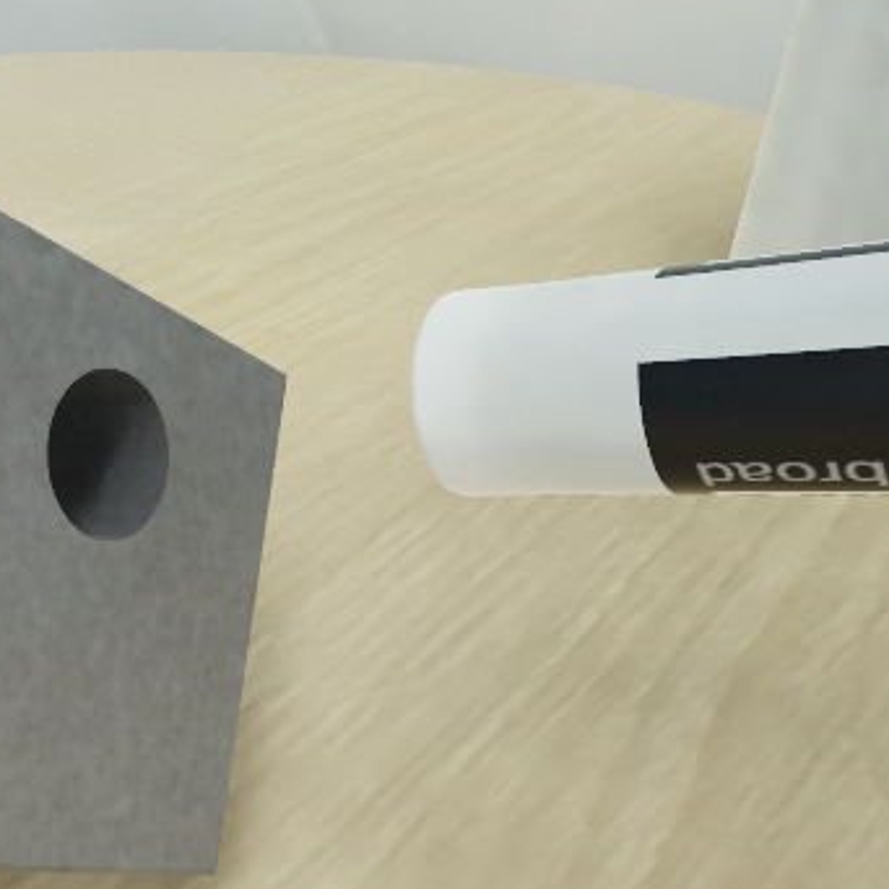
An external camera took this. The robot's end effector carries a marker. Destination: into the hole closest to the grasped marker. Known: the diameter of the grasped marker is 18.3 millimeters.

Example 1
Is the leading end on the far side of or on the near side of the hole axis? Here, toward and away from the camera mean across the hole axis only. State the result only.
Far side

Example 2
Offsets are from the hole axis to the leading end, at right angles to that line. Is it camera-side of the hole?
No.

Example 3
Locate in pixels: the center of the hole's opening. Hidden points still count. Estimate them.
(111,455)

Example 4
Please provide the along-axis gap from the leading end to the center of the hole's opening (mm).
38.4

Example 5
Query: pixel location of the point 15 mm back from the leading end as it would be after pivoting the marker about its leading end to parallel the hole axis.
(638,382)

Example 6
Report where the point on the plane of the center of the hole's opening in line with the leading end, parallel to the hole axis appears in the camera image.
(143,415)
